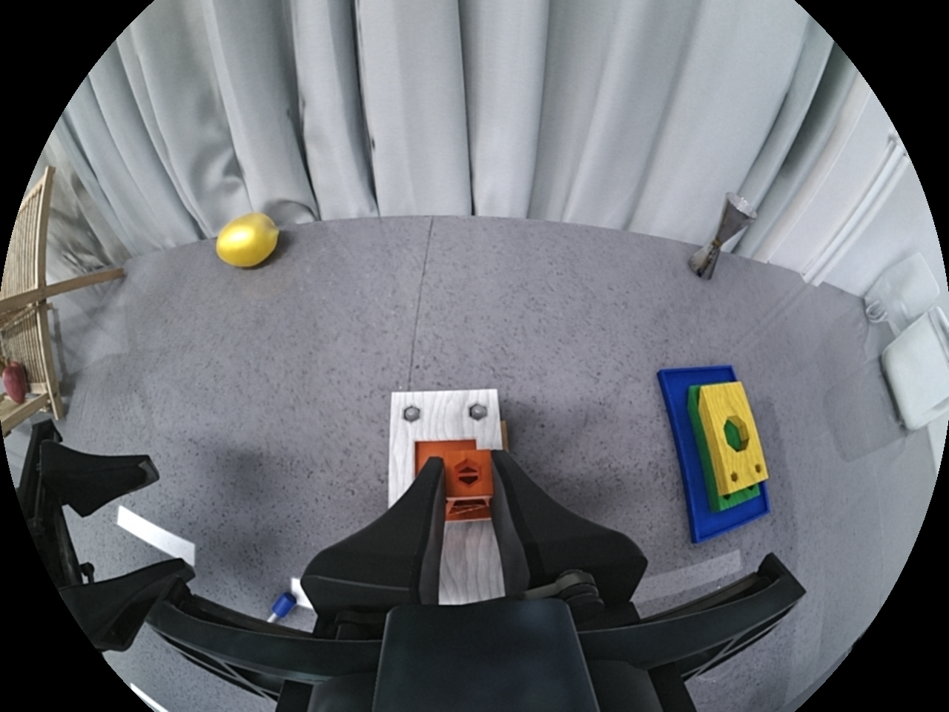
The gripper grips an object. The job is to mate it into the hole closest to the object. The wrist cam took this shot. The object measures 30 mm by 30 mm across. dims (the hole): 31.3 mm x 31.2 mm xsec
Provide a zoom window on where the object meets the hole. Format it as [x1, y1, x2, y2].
[360, 400, 550, 590]
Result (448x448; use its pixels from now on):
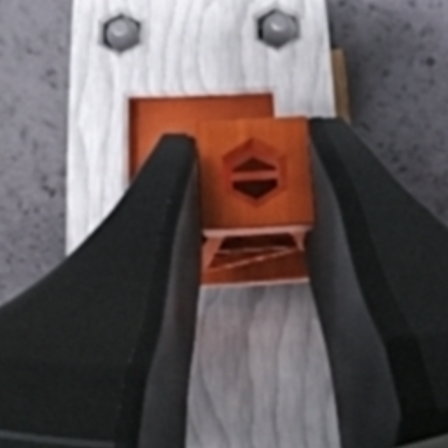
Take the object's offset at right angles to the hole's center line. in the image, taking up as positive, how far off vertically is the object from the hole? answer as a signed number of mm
-10 mm
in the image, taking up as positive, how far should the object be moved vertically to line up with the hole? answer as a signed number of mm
+10 mm
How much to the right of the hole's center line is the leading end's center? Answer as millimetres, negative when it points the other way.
10
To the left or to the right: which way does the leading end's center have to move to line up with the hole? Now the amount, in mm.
left, 10 mm
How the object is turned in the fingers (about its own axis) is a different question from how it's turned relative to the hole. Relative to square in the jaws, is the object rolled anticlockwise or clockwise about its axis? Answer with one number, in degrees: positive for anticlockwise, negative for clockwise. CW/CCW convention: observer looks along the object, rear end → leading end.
1
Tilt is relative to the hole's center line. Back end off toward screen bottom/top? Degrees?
Toward screen top, 2°
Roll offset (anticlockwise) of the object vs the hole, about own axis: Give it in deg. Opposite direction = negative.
1
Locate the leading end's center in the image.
[253, 211]
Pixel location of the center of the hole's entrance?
[202, 165]
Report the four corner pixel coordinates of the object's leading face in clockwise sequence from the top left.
[175, 143], [322, 134], [335, 278], [181, 288]
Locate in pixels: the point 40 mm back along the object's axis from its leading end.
[254, 173]
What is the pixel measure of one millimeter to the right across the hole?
4.9
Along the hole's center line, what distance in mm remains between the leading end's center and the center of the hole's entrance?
Hard to tell when looking along the axis: probably 0 to 16 mm. A look from the side would settle it.
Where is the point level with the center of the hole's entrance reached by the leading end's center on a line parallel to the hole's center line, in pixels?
[253, 212]
